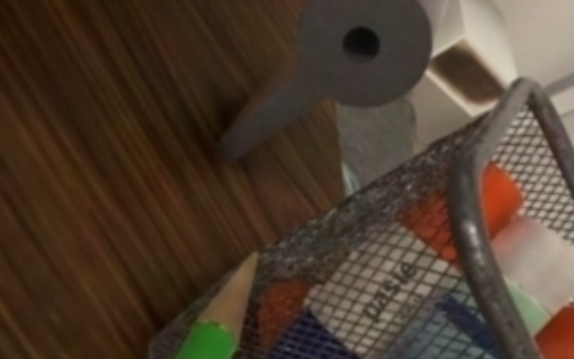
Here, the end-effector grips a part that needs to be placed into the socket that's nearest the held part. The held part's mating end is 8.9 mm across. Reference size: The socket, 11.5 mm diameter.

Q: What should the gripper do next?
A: Tilt the part's rear end 4° away from the camera, pivoting on its leading end. Move the part 5 mm toward the camera. Then slide it straight in.
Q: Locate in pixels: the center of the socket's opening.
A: [361, 45]
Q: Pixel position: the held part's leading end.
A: [255, 253]
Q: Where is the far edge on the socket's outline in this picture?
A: [352, 61]
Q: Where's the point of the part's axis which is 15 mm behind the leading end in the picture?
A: [231, 302]
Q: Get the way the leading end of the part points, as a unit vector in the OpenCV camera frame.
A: [0.32, -0.61, 0.73]
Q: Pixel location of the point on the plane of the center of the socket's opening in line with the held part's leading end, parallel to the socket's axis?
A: [355, 59]
